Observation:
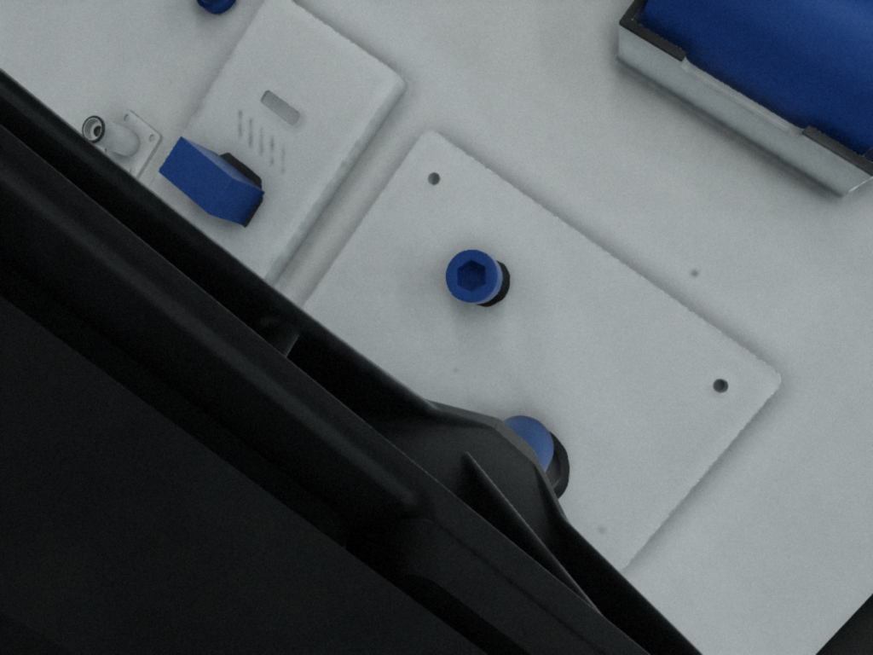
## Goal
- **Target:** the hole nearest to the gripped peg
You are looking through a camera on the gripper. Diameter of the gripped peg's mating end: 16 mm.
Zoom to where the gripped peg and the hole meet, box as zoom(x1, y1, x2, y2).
zoom(450, 360, 630, 540)
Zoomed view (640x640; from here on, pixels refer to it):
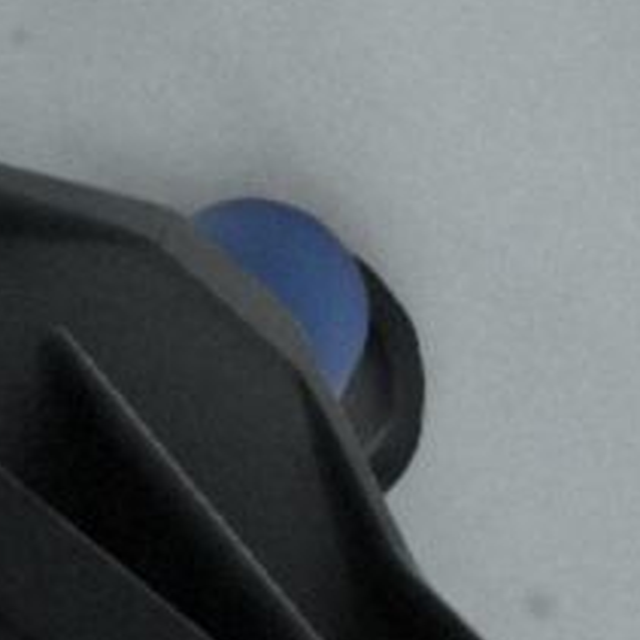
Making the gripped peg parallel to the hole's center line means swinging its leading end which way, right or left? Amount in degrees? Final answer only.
4° left
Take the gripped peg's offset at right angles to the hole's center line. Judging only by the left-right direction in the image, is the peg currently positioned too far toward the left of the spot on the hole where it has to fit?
Yes
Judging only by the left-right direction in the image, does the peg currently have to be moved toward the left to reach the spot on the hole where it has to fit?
No
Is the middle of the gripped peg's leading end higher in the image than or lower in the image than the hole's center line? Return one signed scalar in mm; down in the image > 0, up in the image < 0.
-5.8
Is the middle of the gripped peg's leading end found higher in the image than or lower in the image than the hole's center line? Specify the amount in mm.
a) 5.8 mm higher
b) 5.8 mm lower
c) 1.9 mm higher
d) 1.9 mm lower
a
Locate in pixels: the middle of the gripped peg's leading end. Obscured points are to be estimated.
(258, 304)
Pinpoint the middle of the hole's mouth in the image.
(274, 380)
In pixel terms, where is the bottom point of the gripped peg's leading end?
(261, 412)
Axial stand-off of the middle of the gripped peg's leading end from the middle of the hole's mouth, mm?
Can't tell exactly when looking along the axis: roughly 0 to 6 mm. A side view would settle it.
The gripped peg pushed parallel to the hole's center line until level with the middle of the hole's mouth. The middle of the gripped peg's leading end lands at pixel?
(262, 299)
